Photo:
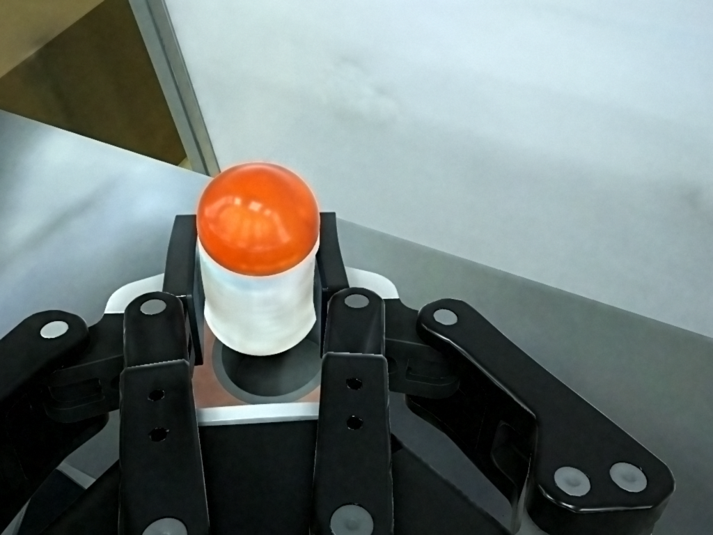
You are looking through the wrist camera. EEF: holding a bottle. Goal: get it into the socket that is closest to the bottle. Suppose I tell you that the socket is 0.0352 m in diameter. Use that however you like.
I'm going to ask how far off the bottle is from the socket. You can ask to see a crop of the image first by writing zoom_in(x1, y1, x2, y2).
zoom_in(100, 70, 470, 440)
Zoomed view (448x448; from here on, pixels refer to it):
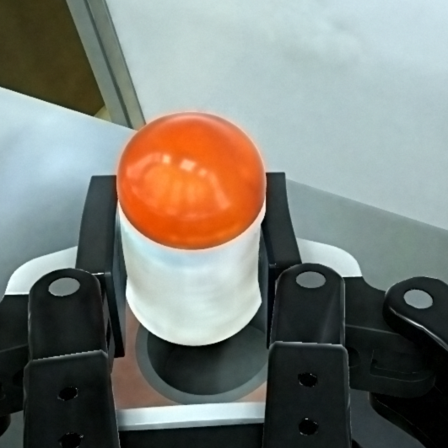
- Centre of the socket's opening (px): (211, 335)
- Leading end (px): (196, 283)
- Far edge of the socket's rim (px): (195, 285)
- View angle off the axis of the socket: 31°
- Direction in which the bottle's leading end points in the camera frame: [-0.11, 0.48, 0.87]
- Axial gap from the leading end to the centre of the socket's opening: 23.2 mm
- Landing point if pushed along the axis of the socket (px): (210, 329)
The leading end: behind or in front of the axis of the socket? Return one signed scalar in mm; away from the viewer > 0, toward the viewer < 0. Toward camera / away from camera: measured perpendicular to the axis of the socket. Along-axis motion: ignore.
1.9
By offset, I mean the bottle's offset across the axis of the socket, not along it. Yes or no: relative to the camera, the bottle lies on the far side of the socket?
Yes
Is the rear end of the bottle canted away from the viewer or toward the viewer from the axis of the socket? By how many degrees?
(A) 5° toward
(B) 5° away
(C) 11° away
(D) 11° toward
D
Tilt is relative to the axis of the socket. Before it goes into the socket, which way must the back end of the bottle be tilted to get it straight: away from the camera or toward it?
The back end must be tilted 11° away from the camera.
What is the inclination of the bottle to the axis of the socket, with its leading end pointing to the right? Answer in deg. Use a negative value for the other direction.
-6
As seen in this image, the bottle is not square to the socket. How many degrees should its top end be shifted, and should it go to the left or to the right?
6 degrees, to the left
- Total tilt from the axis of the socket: 13°
